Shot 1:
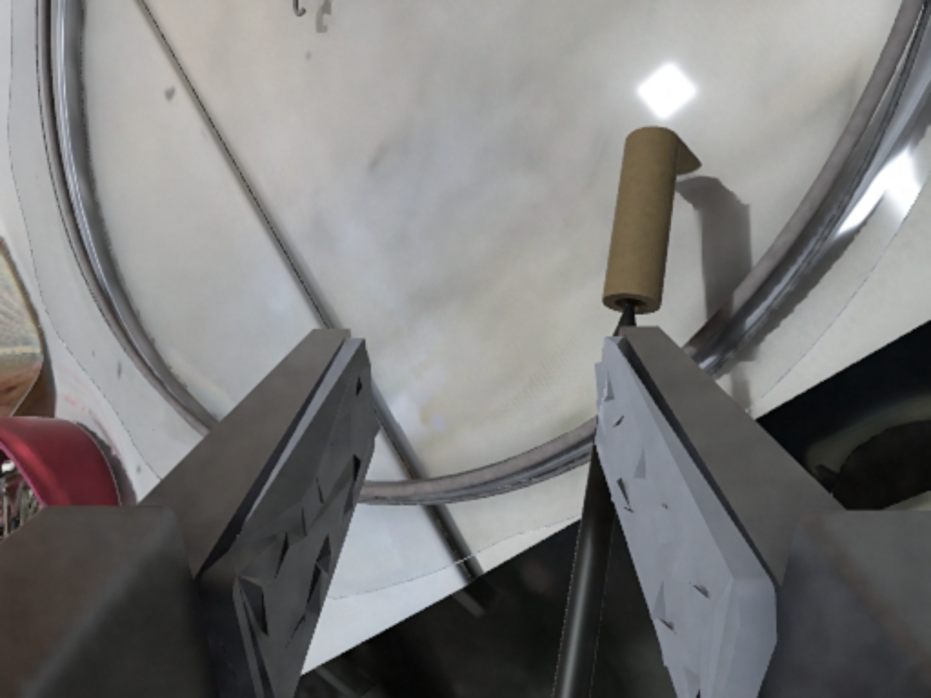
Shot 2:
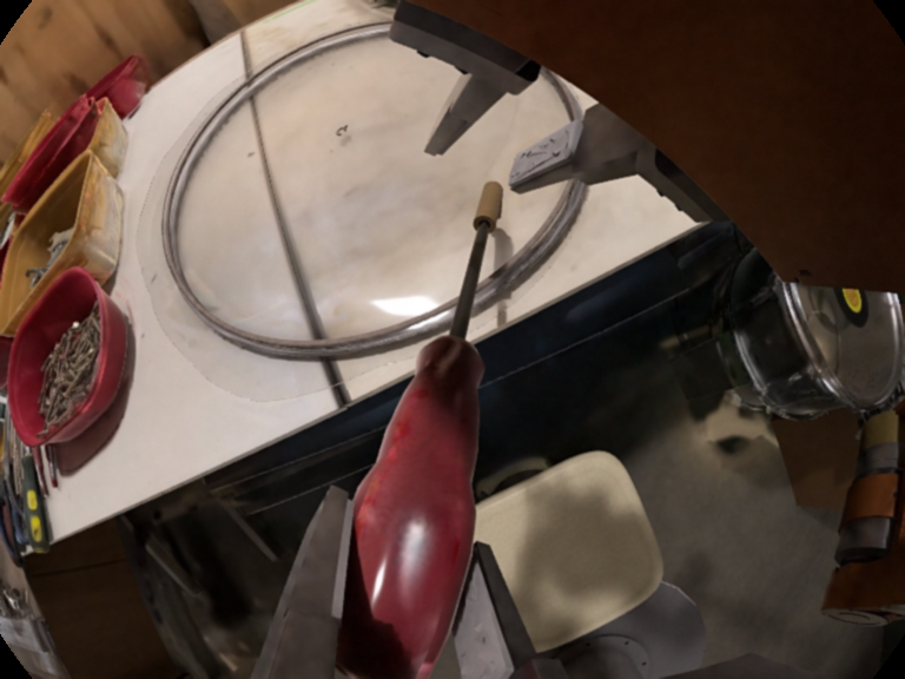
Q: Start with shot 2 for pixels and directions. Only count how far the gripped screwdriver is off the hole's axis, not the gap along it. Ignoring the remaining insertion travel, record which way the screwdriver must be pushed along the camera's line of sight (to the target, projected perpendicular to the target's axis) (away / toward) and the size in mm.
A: Away, 2 mm

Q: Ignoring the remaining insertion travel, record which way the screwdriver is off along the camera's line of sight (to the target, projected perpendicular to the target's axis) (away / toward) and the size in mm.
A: Toward, 2 mm

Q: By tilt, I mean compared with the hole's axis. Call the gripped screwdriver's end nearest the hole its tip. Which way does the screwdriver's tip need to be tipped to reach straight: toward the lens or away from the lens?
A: Toward the lens, by 7°.
